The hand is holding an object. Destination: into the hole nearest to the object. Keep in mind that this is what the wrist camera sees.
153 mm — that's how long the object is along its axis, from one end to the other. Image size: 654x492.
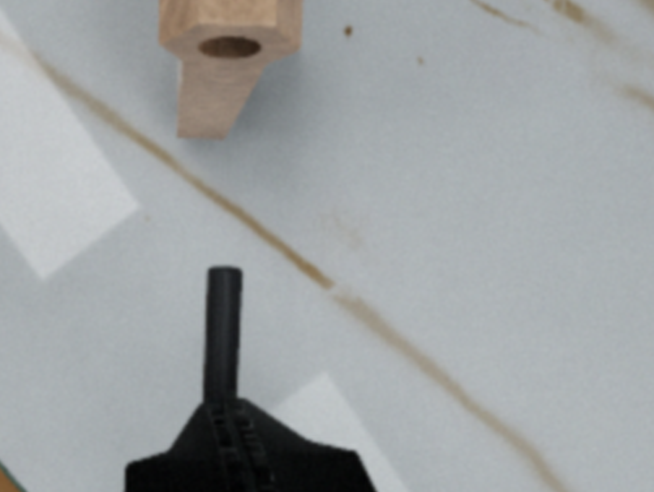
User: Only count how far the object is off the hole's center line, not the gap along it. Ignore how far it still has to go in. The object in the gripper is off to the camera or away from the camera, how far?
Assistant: Away from the camera, 2.4 mm.
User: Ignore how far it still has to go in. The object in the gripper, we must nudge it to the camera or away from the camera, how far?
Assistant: To the camera, 2.4 mm.
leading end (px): (225, 266)
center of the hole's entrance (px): (229, 48)
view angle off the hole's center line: 72 degrees
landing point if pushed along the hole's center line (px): (233, 53)
